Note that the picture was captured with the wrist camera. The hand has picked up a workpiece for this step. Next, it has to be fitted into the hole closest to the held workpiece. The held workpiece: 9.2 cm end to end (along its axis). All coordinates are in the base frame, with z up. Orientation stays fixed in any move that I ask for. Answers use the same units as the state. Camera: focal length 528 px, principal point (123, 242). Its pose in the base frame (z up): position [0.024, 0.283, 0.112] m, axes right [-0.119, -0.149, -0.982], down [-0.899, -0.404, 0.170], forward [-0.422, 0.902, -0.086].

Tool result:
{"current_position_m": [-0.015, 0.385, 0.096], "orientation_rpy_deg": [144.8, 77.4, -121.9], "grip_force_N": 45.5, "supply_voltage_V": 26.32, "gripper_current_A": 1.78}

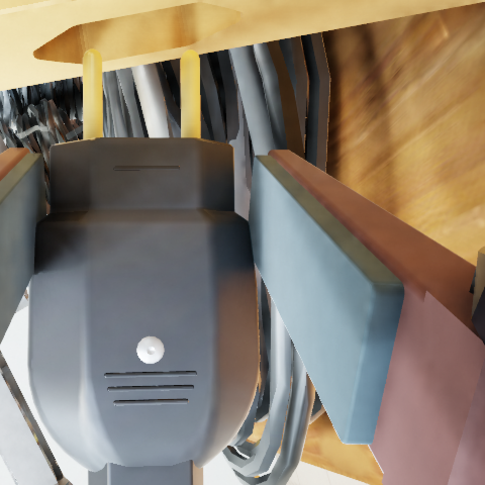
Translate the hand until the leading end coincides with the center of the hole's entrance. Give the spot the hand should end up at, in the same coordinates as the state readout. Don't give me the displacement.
[-0.012, 0.387, 0.096]
